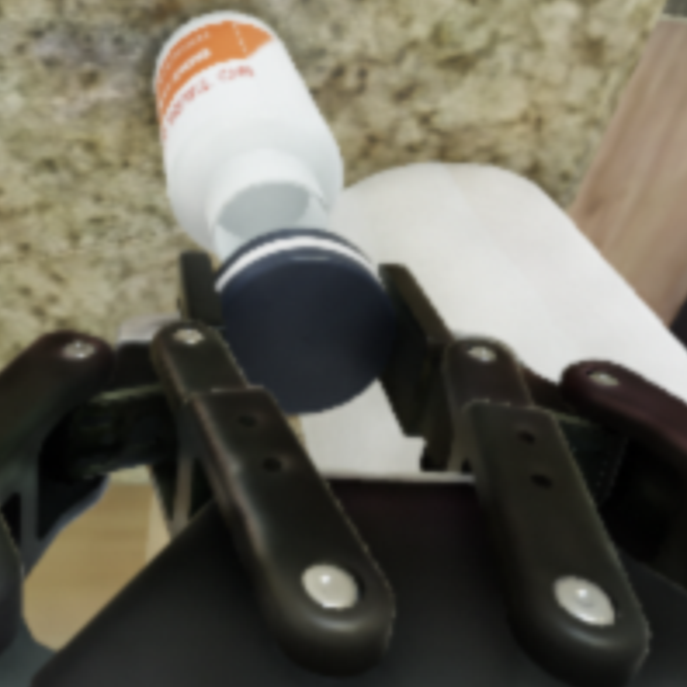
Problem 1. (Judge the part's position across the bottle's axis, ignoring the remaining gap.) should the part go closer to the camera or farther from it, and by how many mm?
farther from the camera, 2.2 mm
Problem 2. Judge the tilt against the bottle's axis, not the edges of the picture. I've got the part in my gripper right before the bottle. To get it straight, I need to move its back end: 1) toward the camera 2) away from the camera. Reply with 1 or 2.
2
